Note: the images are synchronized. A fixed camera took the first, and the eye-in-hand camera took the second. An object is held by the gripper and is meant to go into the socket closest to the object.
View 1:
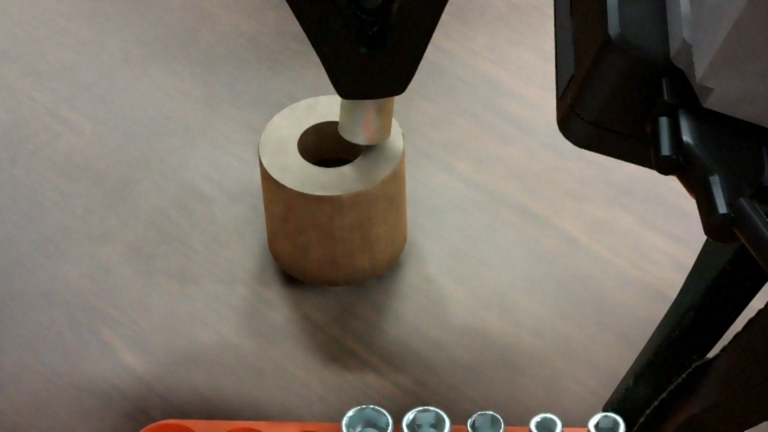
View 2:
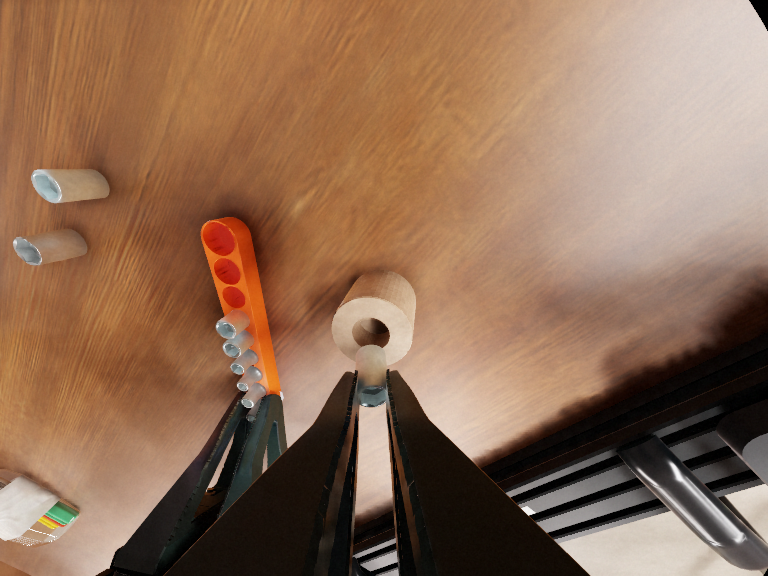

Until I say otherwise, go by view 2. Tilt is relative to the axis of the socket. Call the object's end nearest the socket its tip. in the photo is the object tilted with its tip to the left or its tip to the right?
left
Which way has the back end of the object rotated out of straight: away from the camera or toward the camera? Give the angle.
Away from the camera, 3°
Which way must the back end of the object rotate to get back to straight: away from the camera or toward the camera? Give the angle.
Toward the camera, 3°
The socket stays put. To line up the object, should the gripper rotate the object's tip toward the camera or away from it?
Rotate the tip 3° away from the camera.
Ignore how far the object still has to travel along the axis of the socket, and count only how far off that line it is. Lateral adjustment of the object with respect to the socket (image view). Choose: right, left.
Left
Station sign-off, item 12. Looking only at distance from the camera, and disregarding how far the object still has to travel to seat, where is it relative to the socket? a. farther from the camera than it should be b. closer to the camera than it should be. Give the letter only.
a
